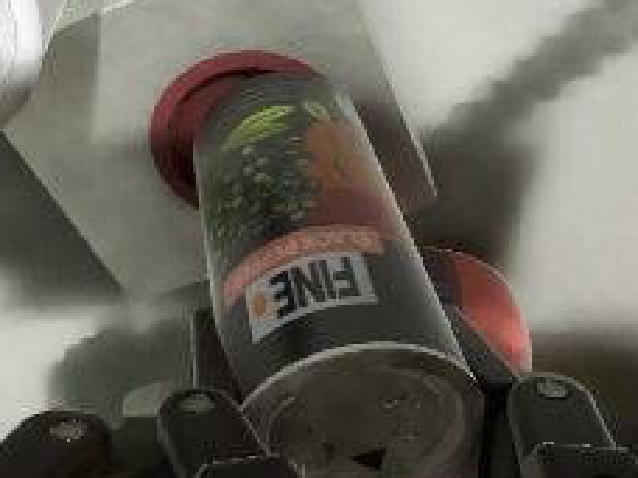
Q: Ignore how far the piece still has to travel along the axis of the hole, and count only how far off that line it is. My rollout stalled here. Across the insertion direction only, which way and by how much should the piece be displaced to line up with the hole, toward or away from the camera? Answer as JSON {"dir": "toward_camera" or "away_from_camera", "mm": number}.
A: {"dir": "away_from_camera", "mm": 1.9}

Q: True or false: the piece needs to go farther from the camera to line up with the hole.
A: True

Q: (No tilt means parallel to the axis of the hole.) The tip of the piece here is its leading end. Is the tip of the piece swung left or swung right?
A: It's swung left.

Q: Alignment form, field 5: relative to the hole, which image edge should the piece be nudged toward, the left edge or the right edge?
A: Left edge
